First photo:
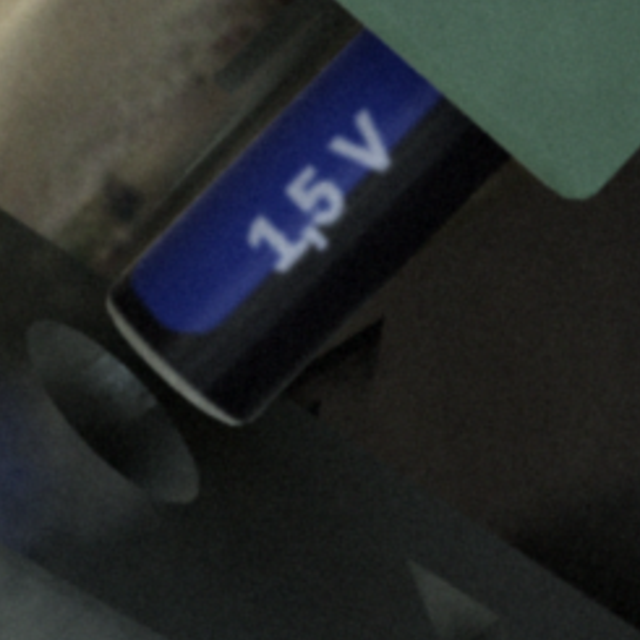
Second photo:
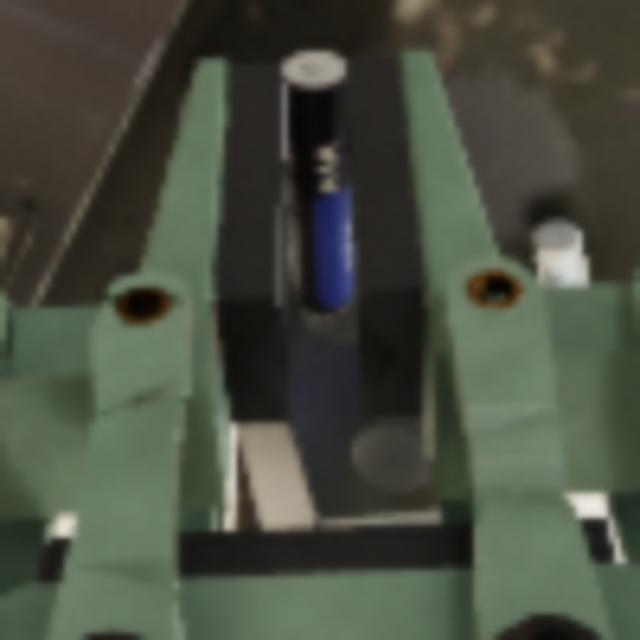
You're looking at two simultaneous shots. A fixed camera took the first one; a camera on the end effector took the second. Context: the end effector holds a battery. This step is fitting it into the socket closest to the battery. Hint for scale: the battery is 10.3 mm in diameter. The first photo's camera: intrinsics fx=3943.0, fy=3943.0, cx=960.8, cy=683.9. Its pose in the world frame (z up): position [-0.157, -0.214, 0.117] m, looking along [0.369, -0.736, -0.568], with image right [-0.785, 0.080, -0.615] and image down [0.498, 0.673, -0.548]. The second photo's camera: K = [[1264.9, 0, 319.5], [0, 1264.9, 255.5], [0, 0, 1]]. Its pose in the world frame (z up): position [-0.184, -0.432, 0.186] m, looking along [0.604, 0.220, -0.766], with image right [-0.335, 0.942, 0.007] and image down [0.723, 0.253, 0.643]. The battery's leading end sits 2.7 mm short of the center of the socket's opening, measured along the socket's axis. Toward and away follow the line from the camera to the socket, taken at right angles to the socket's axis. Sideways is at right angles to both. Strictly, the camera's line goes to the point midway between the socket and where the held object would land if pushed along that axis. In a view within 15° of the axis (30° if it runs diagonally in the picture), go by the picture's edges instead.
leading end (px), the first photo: [167, 367]
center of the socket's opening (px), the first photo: [113, 411]
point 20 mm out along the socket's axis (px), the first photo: [387, 170]
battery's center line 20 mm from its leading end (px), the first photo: [428, 101]
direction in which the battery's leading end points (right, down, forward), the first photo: [-0.71, 0.70, 0.06]
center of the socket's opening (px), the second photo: [340, 317]
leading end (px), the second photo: [324, 297]
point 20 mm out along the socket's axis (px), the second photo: [363, 223]
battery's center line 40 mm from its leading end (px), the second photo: [315, 87]
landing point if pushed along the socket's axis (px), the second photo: [321, 309]
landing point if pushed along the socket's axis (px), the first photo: [132, 398]

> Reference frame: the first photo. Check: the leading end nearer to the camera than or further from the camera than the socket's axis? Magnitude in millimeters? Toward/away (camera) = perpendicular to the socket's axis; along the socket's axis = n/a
further, 3 mm

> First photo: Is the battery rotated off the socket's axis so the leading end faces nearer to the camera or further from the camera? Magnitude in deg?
nearer, 11°

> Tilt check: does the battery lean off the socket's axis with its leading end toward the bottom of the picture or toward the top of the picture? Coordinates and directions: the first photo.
down

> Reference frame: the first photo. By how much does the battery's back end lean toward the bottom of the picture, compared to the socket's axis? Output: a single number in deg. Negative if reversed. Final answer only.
-4

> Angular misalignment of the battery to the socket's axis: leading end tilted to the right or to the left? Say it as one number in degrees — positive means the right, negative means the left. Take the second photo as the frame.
12

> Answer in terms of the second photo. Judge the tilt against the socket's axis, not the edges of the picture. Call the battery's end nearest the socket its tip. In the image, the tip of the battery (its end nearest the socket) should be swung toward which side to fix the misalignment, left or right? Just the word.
left
